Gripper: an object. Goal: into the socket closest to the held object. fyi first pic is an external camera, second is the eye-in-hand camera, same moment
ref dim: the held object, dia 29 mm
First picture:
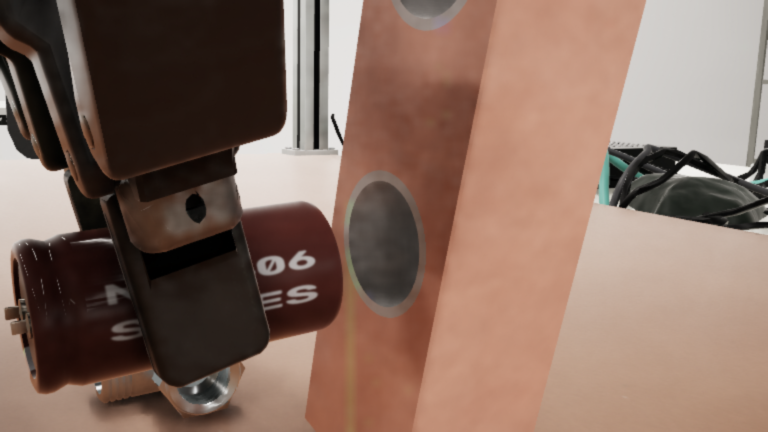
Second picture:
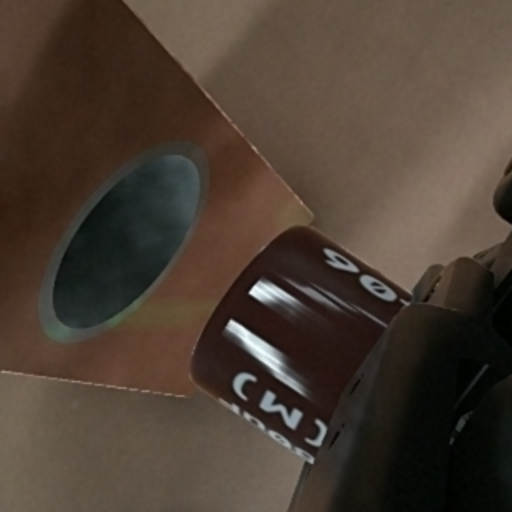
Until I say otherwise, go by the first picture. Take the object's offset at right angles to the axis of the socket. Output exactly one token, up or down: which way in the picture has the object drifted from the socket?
down
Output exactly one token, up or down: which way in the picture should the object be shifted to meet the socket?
up
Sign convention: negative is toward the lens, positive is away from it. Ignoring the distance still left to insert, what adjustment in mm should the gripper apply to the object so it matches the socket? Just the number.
1
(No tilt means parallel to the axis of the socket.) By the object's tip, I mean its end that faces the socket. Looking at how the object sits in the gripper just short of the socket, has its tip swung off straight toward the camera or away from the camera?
Its tip has swung 3° toward the camera.
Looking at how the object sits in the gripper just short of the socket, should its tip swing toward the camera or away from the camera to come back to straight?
Its tip should swing 3° away from the camera.
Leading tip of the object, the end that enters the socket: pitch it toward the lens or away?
Away
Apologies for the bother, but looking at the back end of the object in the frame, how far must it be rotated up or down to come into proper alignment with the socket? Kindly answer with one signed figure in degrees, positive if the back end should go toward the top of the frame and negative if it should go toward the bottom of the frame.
+4°
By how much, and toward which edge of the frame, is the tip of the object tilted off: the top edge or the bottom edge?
4° toward the top edge
